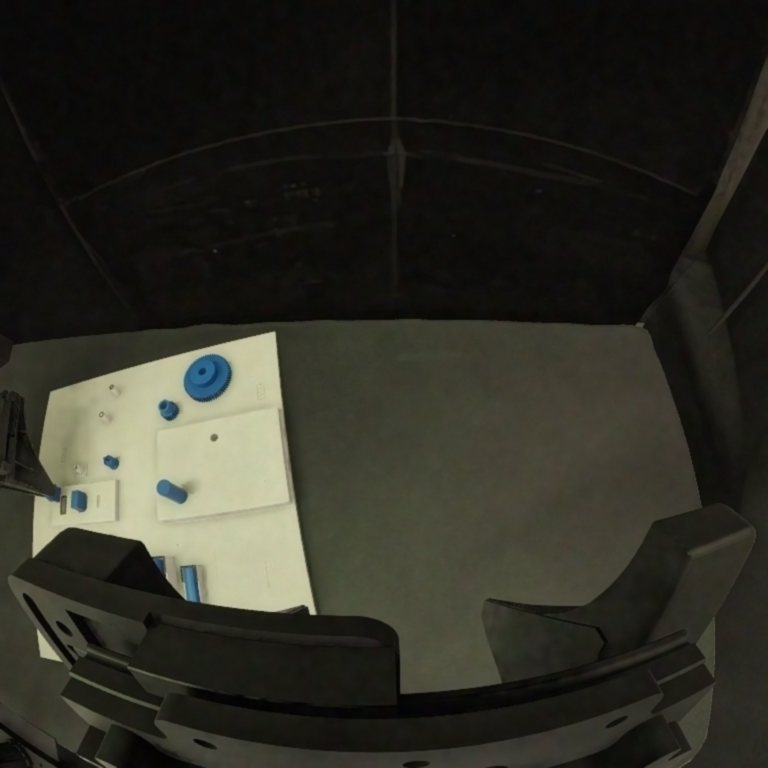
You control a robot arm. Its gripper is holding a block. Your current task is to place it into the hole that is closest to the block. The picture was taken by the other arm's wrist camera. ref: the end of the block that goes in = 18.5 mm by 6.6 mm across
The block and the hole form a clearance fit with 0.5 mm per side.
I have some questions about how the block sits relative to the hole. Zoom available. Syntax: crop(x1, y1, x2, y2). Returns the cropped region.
crop(10, 450, 110, 550)
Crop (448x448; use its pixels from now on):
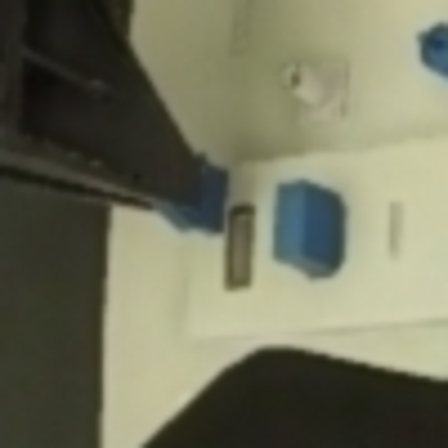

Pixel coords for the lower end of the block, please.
(220, 203)

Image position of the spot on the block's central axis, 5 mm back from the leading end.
(206, 198)

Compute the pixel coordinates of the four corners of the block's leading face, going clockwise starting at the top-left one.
(217, 173), (229, 171), (223, 235), (211, 236)

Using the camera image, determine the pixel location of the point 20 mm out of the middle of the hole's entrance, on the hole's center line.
(191, 227)

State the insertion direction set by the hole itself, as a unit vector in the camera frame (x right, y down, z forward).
[0.02, 0.49, 0.87]

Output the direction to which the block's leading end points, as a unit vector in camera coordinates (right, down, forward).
[0.17, 0.47, 0.86]

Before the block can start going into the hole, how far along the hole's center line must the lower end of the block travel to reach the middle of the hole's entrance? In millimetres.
9.5 mm

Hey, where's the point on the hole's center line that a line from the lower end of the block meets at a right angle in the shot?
(217, 238)

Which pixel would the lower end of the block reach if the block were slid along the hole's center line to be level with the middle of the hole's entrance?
(242, 213)

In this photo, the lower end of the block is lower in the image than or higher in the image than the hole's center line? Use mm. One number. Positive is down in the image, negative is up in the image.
-9.4

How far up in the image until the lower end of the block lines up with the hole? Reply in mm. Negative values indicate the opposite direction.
-9.4

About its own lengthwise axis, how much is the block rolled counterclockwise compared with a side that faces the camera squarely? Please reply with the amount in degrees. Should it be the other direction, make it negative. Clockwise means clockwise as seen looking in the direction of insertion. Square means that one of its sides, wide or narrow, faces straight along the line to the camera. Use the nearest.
+16.2

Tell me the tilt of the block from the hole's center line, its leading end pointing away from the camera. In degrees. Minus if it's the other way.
-8.8

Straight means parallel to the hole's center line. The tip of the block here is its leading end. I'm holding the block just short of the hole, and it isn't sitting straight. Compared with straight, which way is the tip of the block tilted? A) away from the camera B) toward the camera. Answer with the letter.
B

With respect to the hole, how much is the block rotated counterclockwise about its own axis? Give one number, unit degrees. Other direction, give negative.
-1.7
